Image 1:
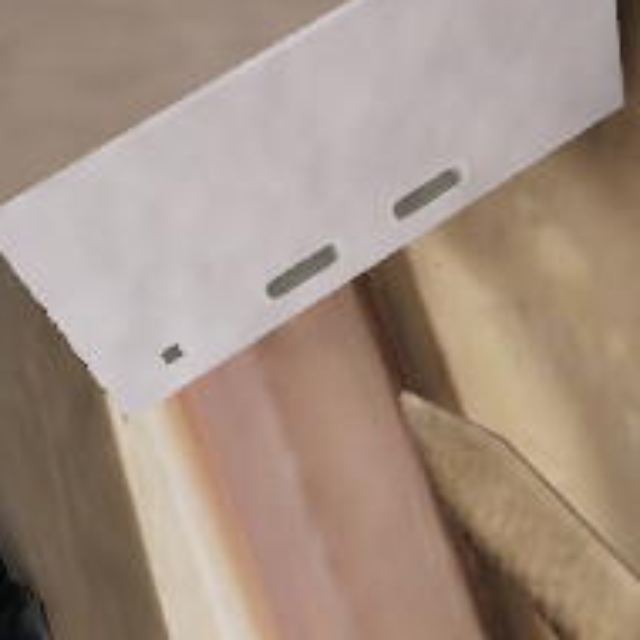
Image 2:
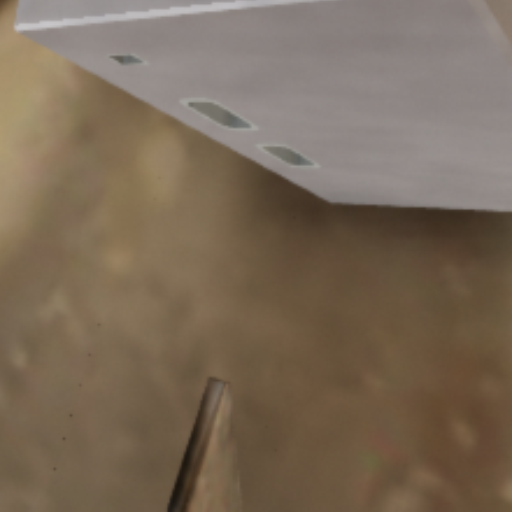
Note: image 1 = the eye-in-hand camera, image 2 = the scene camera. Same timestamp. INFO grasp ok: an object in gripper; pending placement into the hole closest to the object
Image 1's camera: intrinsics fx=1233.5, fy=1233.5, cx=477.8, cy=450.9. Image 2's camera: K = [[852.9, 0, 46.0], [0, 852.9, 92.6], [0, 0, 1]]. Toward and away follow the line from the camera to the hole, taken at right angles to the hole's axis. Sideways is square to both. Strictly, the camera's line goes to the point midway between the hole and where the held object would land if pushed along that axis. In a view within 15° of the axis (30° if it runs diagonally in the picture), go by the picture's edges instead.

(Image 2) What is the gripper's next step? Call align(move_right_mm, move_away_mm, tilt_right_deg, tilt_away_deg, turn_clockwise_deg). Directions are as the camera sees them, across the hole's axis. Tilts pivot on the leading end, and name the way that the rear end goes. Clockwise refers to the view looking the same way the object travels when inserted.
align(-3.0, 2.9, 1, -4, 11)
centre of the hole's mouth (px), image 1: (302, 271)
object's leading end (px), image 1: (404, 396)
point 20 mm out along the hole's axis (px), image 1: (378, 360)
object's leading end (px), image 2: (219, 379)
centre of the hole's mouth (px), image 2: (220, 115)
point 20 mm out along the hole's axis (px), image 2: (201, 284)
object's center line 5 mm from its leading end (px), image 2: (213, 428)
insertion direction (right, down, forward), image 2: [0.16, -0.96, 0.25]
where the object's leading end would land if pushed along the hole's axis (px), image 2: (246, 111)
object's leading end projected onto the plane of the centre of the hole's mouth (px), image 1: (286, 257)
